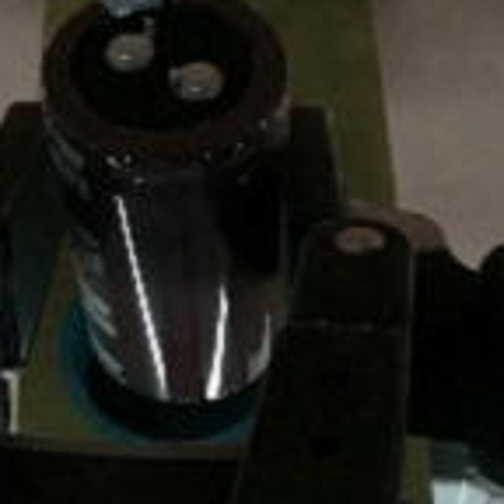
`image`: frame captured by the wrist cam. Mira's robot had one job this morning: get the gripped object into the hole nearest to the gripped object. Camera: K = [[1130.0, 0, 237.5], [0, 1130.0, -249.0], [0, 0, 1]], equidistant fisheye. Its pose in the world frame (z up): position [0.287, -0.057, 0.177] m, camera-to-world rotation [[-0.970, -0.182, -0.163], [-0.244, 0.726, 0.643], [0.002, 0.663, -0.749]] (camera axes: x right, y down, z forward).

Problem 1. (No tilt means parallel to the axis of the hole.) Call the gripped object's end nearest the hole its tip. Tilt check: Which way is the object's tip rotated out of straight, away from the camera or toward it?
The tip is rotated 11.6° toward the camera.
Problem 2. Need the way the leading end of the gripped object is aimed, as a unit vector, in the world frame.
[-0.25, 0.95, 0.20]
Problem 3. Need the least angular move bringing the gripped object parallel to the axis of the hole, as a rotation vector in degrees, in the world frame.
[-11, -3, -1]
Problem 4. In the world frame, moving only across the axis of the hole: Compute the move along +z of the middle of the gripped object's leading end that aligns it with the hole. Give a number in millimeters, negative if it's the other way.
2.8
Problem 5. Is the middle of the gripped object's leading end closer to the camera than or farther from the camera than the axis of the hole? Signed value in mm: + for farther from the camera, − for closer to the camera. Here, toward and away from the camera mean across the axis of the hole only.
2.6
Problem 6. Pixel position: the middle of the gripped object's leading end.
(187, 322)
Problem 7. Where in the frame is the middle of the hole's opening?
(176, 344)
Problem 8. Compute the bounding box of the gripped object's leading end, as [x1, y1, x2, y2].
[90, 246, 284, 405]
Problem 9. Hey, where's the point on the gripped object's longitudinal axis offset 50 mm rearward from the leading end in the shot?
(167, 118)
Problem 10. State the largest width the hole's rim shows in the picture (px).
209 px
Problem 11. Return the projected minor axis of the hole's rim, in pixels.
189 px
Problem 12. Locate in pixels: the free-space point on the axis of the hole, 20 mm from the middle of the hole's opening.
(169, 302)
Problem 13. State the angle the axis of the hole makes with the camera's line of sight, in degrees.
18.6 degrees
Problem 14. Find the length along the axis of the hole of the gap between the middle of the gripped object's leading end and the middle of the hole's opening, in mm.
3.1 mm
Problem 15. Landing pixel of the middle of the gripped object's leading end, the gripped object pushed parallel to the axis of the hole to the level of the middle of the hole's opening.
(187, 328)
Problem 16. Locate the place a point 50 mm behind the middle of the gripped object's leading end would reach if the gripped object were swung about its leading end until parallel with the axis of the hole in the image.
(172, 185)
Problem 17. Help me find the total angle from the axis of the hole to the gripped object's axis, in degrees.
11.6 degrees
